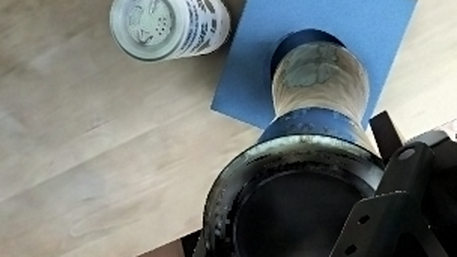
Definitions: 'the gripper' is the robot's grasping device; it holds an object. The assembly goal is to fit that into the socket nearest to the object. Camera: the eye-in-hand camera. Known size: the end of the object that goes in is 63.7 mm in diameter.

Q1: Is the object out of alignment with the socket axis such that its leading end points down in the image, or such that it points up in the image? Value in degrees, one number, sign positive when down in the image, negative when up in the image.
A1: -7
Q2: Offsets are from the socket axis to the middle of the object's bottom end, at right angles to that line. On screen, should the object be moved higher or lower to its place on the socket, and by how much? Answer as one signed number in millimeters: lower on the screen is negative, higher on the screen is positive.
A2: +7.2 mm
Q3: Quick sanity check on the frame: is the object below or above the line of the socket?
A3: Below
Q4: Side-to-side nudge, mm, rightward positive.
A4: -9.6 mm
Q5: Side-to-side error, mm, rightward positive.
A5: 9.6 mm
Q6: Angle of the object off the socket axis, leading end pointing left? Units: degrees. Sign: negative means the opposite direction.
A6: 3
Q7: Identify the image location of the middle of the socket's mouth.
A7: x=308, y=75
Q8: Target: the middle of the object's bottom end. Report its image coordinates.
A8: x=320, y=88
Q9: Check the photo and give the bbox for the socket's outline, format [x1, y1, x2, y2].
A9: [262, 29, 355, 120]
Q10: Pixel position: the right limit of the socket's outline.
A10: x=355, y=75
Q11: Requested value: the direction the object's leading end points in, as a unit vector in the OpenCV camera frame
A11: [0.11, -0.26, 0.96]
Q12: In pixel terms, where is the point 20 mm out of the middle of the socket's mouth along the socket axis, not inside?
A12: x=305, y=77
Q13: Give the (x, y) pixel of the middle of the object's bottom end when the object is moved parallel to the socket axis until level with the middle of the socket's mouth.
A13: x=322, y=85
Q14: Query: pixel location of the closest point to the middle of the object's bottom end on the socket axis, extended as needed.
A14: x=306, y=77
